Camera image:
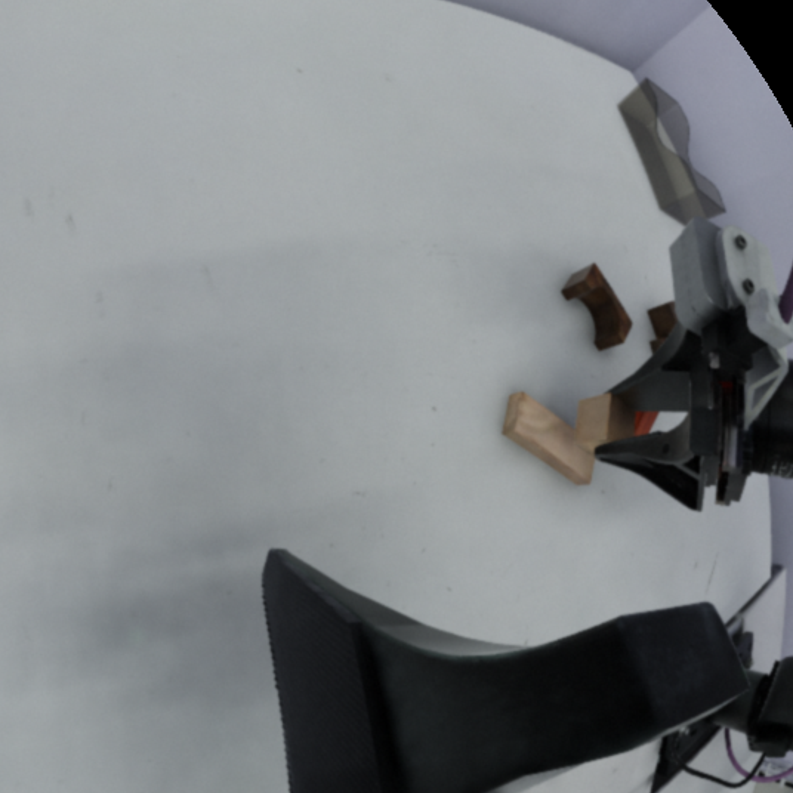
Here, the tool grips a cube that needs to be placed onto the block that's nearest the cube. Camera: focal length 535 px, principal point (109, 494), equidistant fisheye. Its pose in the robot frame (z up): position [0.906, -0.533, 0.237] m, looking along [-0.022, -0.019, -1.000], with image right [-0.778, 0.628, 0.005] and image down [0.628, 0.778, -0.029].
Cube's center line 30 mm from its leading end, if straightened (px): (622, 425)

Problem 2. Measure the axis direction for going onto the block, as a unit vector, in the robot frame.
[0.00, 0.00, -1.00]

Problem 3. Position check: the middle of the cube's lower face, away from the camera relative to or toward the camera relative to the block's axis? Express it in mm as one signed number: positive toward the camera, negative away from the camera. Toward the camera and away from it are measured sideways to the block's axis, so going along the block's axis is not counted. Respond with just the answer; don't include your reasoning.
5

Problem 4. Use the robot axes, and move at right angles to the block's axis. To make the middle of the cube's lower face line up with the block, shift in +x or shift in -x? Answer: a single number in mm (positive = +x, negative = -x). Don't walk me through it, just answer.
-3
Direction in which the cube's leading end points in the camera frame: [0.01, 0.03, 1.00]

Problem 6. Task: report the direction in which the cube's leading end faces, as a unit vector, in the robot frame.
[-0.01, 0.01, -1.00]

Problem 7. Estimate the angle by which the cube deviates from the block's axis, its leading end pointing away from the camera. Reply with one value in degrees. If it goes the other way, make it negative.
1
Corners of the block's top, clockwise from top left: (522, 390), (597, 446), (590, 485), (514, 431)
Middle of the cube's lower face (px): (588, 431)

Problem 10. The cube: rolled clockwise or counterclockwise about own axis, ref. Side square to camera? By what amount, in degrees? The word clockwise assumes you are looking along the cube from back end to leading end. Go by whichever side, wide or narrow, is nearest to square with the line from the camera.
Clockwise, 29°
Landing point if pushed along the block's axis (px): (555, 436)
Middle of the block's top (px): (559, 439)
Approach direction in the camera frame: [0.00, 0.03, 1.00]
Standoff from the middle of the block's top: 33 mm
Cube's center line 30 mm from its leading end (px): (621, 425)
